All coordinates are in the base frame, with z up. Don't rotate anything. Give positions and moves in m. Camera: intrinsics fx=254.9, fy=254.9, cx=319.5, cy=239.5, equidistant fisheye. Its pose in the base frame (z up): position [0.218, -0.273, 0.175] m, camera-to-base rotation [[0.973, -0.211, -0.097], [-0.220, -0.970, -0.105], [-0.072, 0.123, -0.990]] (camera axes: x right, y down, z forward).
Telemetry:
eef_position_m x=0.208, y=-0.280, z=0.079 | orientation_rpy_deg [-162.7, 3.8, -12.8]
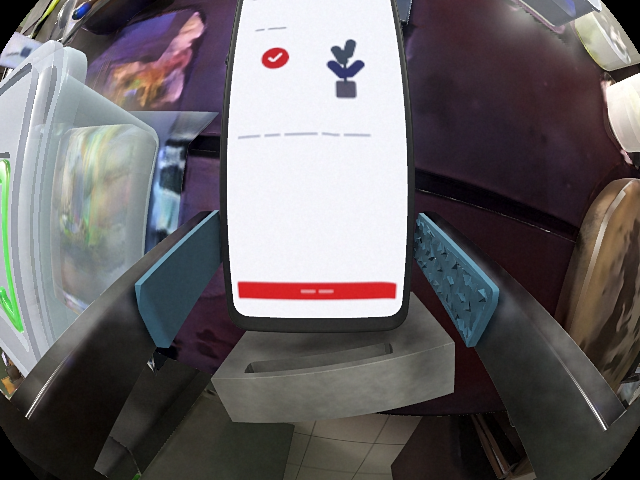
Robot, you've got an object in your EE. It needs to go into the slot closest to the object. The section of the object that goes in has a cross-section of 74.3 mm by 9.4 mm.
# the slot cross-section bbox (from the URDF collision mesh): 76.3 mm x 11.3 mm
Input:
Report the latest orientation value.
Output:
[-162.7, 3.8, -12.8]
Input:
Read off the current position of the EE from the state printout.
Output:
x=0.208, y=-0.280, z=0.079
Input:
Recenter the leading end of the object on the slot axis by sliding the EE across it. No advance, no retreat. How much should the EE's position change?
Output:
x=-0.007, y=0.000, z=-0.012
